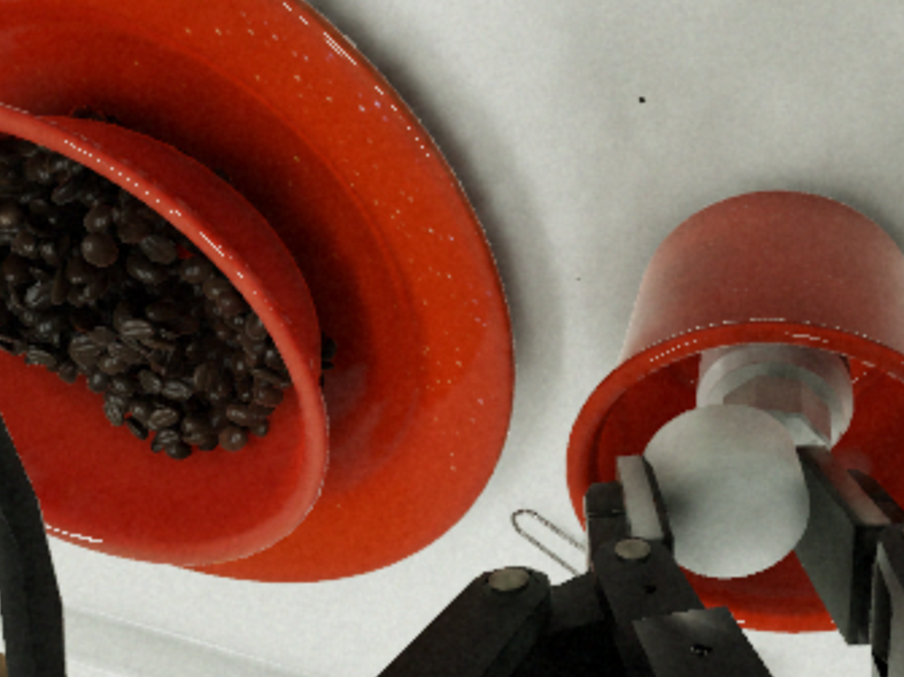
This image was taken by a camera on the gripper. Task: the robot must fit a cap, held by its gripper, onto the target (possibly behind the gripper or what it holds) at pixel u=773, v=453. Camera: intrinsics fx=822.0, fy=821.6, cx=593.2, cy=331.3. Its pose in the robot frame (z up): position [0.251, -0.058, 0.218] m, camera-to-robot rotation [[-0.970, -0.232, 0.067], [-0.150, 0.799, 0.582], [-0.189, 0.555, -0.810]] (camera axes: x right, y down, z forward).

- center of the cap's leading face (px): (717, 470)
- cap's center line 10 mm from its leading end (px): (727, 502)
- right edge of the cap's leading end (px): (796, 465)
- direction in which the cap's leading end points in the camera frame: [-0.06, -0.46, 0.88]
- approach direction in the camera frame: [0.19, -0.56, 0.81]
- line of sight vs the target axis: 42°
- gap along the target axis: 19.8 mm
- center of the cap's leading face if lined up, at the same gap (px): (772, 517)
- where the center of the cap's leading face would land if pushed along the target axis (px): (723, 408)

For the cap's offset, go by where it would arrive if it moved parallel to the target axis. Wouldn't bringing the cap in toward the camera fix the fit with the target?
No

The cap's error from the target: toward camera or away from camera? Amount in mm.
Toward camera, 11.9 mm.

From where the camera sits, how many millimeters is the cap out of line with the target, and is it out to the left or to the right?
11.5 mm, to the left

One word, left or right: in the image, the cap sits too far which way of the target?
left

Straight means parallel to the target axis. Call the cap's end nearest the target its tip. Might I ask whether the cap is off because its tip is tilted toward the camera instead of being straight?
No

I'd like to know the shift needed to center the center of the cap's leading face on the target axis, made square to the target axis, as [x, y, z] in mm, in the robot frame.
[-13.8, 9.1, 0.0]

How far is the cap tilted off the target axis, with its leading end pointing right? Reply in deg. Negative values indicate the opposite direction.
-15

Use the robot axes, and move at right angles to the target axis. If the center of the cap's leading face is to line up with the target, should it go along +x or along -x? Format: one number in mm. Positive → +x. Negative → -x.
-13.8
